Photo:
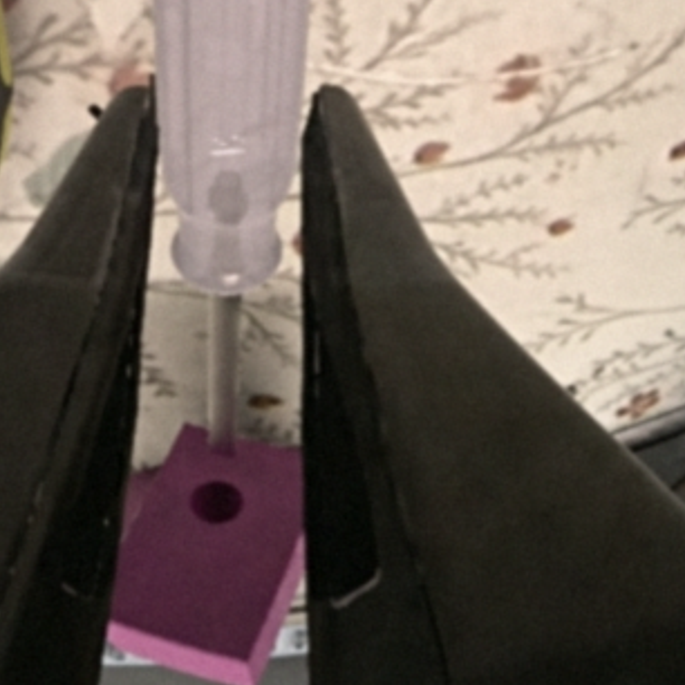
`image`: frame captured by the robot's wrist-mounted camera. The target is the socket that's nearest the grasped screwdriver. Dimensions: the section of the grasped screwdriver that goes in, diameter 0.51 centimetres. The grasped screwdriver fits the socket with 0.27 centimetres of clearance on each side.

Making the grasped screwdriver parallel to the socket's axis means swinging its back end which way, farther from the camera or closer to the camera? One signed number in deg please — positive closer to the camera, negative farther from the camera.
1

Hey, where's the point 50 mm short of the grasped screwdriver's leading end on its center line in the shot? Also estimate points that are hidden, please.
(224, 334)

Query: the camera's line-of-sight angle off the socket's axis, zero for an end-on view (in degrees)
19°

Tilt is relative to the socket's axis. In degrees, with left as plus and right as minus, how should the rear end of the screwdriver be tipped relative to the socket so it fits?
+3°

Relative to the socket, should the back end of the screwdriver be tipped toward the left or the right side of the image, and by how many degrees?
Toward the left side, 3 degrees

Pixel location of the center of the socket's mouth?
(216, 502)

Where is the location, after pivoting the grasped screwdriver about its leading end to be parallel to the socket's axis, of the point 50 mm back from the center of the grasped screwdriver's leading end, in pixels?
(205, 339)

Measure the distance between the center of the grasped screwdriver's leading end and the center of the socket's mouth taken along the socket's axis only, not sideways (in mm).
11.2 mm

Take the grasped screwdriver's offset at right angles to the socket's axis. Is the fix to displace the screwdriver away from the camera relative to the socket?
No

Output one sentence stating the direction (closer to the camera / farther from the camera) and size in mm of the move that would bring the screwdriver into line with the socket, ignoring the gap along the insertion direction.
Move it 6.9 mm closer to the camera.

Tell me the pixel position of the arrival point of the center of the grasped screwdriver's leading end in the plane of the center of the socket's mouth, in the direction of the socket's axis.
(225, 472)

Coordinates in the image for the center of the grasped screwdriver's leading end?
(222, 454)

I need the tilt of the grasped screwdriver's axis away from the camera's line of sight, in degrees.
24°
